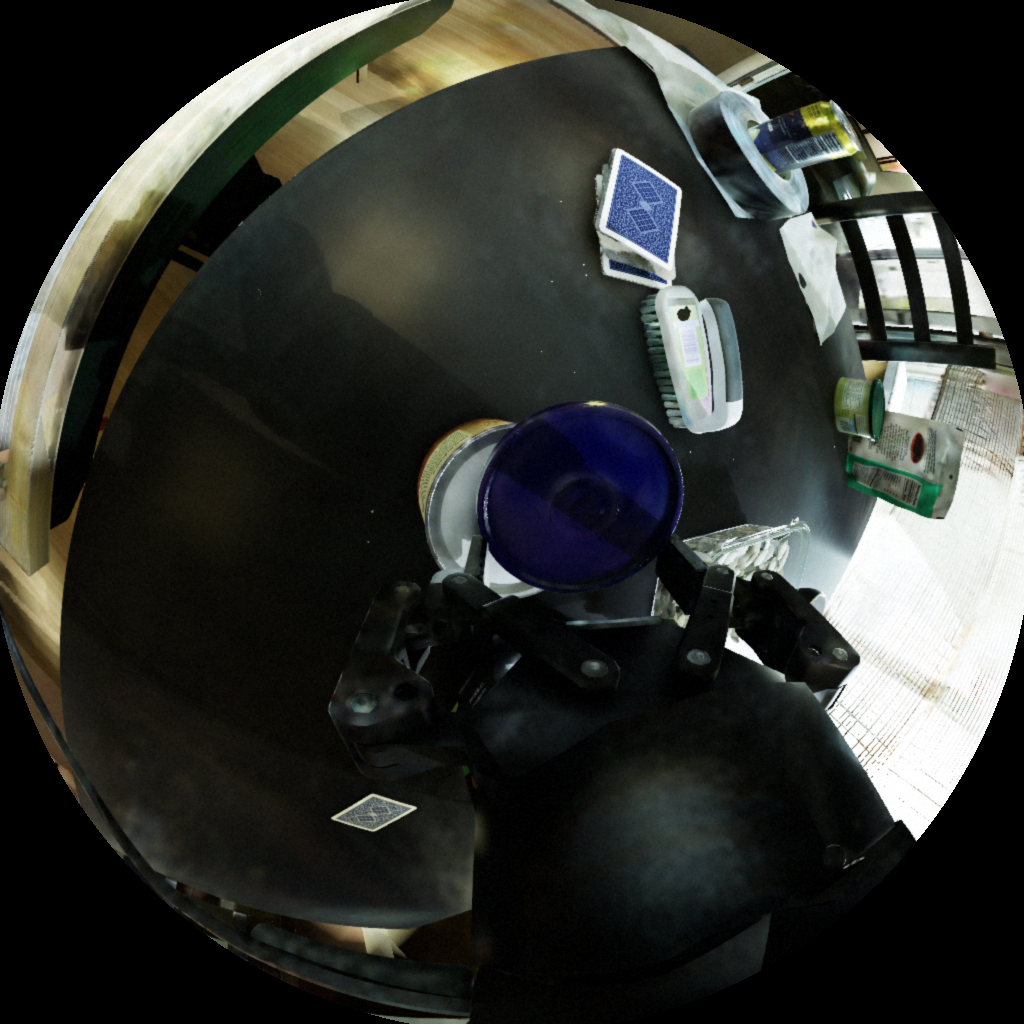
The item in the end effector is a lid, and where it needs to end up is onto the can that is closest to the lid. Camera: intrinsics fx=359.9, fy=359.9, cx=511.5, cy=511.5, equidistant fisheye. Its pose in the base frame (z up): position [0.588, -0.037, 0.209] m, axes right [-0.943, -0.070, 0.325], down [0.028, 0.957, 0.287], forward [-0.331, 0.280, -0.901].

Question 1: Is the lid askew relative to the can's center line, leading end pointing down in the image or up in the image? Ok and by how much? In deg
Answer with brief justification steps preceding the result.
Leading end at (582,504)
10 mm back along its center line: (586,516)
If it were straight, that would be at (594,511)
The difference has a component of 4.6 px down in the image
At about 2.38 px/mm, that's 4.6 / 2.38 = 1.9 mm
Its rear end leans asin(1.9 / 10) = 11° that way, so its leading end points up in the image
So: Up, 11 degrees
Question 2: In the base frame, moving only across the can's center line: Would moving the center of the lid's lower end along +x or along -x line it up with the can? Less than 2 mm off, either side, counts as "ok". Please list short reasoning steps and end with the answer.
Move right ≈ -21.0 mm, along [-1.00, -0.07, 0.00]
Move down in the image ≈ 9.9 mm, along [-0.07, 1.00, 0.00]
x: -21.0 × -1.0 + 9.9 × -0.07 = 20.3 mm
So: +x
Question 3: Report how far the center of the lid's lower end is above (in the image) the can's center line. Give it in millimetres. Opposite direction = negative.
9.9
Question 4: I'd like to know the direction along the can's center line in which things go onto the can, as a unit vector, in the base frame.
[0.00, 0.00, -1.00]
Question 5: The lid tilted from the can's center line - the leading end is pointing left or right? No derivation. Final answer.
Right
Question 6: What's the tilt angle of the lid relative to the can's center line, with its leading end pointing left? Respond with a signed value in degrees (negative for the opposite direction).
-18
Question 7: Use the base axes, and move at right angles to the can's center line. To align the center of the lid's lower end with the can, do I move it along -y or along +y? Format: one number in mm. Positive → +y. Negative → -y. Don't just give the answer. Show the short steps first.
Move right ≈ -21.0 mm, along [-1.00, -0.07, 0.00]
Move down in the image ≈ 9.9 mm, along [-0.07, 1.00, 0.00]
y: -21.0 × -0.07 + 9.9 × 1.0 = 11.4 mm
So: 11.4
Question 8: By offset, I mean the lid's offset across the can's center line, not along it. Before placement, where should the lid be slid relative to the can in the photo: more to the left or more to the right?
It should be slid more to the left.
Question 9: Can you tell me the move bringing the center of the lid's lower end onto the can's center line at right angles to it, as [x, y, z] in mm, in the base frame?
[20.2, 11.4, 0.0]
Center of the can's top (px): (520,518)
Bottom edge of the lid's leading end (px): (572,585)
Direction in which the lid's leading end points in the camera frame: [-0.01, -0.48, 0.88]
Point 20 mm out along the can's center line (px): (536,533)
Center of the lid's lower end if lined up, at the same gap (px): (536,532)
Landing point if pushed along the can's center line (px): (561,493)
